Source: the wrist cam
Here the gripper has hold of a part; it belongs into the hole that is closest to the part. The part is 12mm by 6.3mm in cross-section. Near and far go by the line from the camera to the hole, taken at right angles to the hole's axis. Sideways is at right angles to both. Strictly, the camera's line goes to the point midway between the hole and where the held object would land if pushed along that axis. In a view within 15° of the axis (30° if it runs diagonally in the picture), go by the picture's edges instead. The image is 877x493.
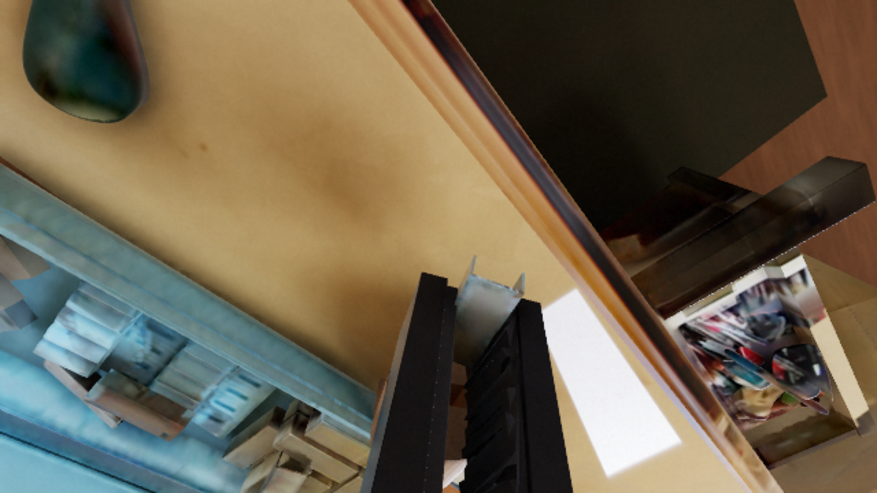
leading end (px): (453,351)
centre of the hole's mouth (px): (445,393)
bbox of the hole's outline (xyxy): [424, 379, 465, 408]
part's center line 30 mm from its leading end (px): (493,282)
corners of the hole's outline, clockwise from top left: (426,379), (465,385), (465,408), (424,401)
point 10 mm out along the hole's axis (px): (455,378)
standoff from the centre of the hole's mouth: 18.7 mm
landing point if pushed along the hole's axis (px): (436,381)
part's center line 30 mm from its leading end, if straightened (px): (491,281)

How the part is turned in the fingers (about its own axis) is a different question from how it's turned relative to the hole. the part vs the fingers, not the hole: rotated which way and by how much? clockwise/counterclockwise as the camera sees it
clockwise, 7°

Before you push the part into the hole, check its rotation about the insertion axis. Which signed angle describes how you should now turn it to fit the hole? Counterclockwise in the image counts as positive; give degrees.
+10°

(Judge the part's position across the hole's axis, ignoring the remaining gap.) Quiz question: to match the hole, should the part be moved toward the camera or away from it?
Toward it

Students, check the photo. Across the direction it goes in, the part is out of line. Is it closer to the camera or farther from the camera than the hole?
Farther

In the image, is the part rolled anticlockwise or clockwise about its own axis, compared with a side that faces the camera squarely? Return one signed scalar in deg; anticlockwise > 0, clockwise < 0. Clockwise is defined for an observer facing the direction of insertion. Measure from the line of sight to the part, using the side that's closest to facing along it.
16
